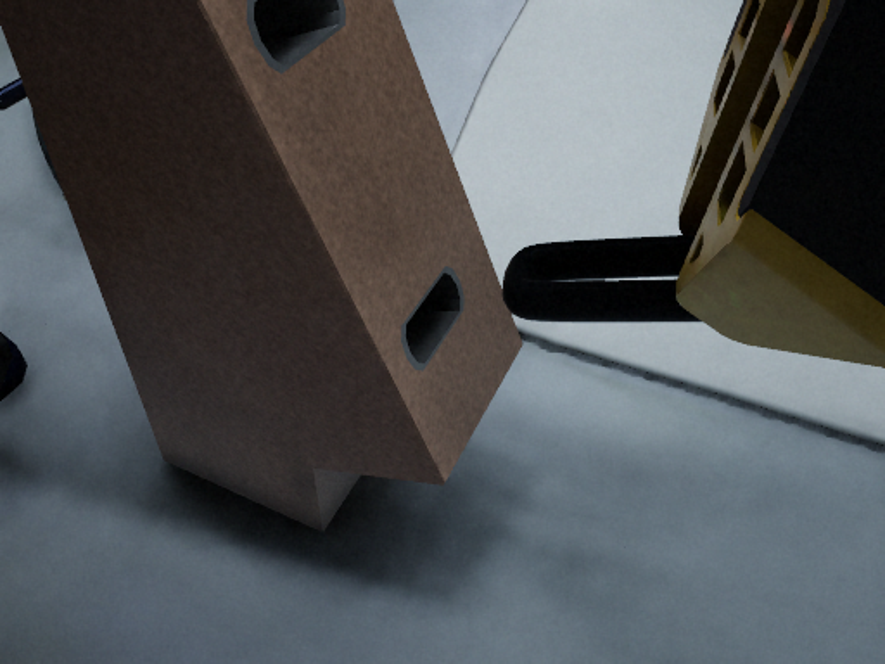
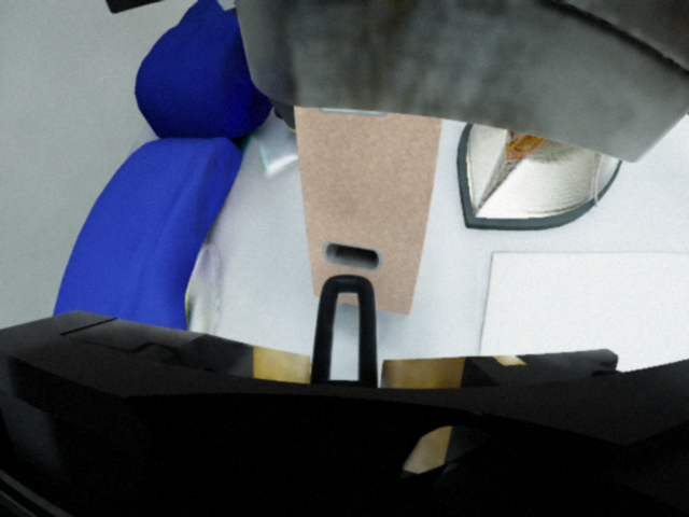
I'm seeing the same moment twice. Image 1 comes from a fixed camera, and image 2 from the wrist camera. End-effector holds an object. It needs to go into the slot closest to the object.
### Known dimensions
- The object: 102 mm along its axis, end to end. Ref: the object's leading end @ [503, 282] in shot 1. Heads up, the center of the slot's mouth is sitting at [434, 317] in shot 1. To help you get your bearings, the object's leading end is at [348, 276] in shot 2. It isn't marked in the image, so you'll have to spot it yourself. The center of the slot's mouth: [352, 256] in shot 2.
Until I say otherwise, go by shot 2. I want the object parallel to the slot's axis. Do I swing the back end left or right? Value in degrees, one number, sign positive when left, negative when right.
15
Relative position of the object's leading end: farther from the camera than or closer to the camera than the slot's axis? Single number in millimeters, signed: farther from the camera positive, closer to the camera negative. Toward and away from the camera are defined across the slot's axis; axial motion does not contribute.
-6.8
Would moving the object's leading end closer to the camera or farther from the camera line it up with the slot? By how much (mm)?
6.8 mm farther
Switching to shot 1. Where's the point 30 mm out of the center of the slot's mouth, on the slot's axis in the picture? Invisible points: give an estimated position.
[563, 317]
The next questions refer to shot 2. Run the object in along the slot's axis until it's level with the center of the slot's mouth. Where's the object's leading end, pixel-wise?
[360, 246]
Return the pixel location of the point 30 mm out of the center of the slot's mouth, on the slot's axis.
[330, 311]
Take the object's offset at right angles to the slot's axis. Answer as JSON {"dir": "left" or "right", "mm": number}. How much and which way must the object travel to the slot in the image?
{"dir": "left", "mm": 1.6}
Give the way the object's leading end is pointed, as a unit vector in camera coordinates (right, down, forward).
[0.04, -0.79, 0.61]
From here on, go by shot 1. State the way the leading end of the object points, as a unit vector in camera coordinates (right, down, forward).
[-0.96, 0.01, 0.29]
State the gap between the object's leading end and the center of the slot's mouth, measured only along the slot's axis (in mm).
17.5
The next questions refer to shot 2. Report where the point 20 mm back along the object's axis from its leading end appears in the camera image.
[346, 326]
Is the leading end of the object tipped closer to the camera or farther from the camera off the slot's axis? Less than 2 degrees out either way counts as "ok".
closer
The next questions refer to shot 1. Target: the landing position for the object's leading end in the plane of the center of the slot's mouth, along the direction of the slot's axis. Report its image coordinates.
[431, 284]
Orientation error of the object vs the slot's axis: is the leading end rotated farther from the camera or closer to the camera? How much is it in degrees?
16 degrees closer
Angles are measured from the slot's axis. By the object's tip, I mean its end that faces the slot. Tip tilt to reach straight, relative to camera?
16° away from the camera.
